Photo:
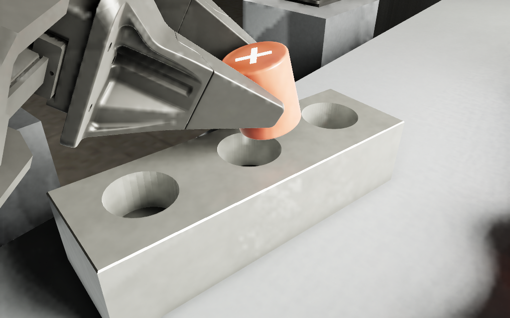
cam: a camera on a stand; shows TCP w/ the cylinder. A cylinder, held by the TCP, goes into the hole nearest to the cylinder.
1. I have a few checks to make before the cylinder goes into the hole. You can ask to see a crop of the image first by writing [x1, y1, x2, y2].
[170, 40, 330, 200]
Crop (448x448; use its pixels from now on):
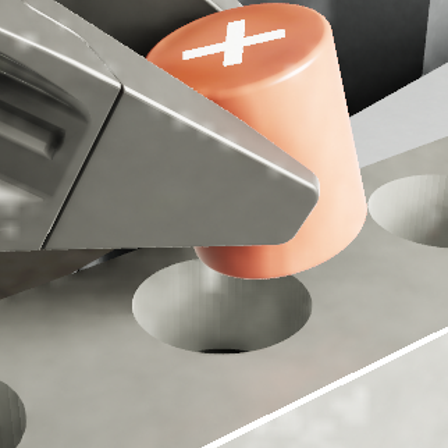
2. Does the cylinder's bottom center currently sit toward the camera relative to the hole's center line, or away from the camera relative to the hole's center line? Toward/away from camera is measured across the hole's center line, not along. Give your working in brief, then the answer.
Bottom at [280, 227], hole at [222, 302]
Gap along the axis ≈ 11.3 mm
Pushed straight in, it lands at [278, 287]
Its miss has a component of 16.4 px away from the camera
Scale that way ≈ 3.18 px/mm
Offset = 16.4 / 3.18 = 5.2 mm
So: Away
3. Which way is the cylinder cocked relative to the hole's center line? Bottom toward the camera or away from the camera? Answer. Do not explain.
Away
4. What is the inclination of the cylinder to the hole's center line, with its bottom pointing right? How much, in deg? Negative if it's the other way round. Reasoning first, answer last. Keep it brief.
Bottom at [280, 227]
30 mm back along its center line: [240, 60]
If it were straight, that would be at [287, 49]
The difference has a component of 47.0 px left
At about 6.79 px/mm, that's 47.0 / 6.79 = 6.9 mm
Its rear end leans asin(6.9 / 30) = 13° that way, so its bottom points right
So: 13
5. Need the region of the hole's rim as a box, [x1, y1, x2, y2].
[132, 257, 311, 354]
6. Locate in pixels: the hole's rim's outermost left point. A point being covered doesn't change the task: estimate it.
[131, 300]
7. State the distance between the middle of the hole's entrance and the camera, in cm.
19.2 cm
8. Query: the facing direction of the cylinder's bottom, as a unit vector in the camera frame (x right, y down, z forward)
[0.22, 0.76, 0.61]
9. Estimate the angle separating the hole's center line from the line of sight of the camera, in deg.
58
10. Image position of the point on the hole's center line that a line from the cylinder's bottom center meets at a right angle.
[222, 242]
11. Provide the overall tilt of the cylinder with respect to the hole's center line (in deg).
14
